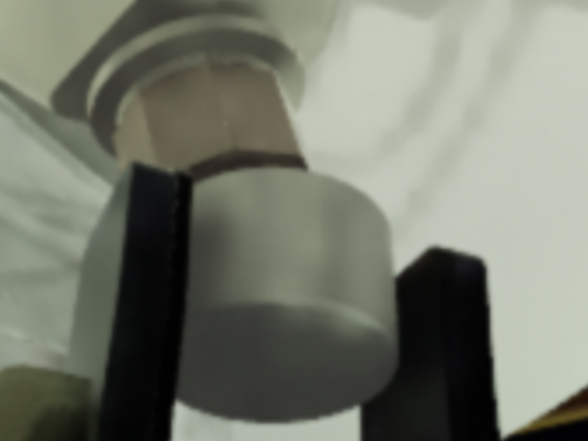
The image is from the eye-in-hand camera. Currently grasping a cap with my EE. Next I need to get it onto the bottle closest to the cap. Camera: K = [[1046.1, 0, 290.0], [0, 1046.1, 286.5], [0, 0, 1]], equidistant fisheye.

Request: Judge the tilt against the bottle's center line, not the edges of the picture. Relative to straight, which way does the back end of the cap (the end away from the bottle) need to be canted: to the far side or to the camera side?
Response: Far side
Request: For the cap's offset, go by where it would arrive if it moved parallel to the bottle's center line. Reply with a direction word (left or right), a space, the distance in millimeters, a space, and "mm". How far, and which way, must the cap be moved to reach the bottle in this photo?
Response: left 4.1 mm
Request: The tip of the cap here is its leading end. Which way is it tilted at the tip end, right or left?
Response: right
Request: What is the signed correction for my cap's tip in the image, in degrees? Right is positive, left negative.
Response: -14°
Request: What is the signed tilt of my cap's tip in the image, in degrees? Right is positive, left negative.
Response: 14°
